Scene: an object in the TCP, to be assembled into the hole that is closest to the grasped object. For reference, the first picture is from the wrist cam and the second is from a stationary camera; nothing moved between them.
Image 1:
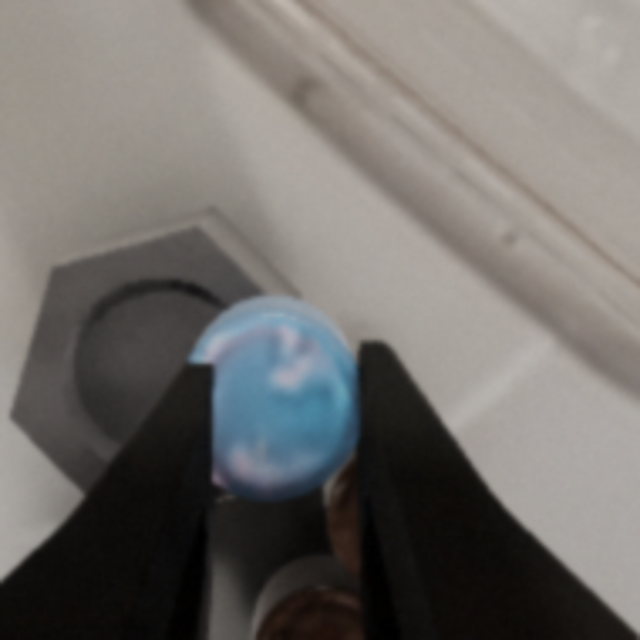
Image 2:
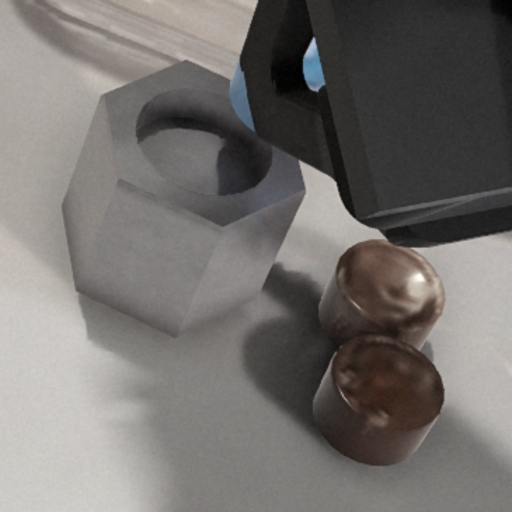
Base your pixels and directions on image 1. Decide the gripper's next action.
Move the object 14 mm left. Then guide it straight in.
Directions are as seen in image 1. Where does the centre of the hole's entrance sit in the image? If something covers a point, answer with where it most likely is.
[158, 376]
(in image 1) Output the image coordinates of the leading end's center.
[272, 378]
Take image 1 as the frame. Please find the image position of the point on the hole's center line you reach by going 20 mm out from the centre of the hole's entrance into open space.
[134, 425]
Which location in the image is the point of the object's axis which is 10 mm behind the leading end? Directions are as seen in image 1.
[270, 401]
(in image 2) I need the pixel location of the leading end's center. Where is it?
[284, 105]
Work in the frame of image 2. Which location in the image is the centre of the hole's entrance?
[204, 141]
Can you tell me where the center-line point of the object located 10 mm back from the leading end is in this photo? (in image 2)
[301, 63]
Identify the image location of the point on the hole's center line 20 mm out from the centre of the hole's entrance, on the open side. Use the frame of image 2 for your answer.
[239, 57]
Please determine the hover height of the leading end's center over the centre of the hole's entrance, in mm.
5
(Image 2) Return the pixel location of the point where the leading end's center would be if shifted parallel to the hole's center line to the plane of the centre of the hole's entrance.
[275, 125]
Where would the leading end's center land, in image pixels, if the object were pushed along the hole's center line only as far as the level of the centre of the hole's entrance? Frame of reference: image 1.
[273, 368]
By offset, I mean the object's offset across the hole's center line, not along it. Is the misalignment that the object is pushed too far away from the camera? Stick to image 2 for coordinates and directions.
Yes
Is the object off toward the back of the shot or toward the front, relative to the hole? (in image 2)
Toward the back
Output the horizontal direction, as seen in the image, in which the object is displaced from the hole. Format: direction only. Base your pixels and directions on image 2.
right
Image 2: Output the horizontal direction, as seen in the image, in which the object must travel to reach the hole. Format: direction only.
left
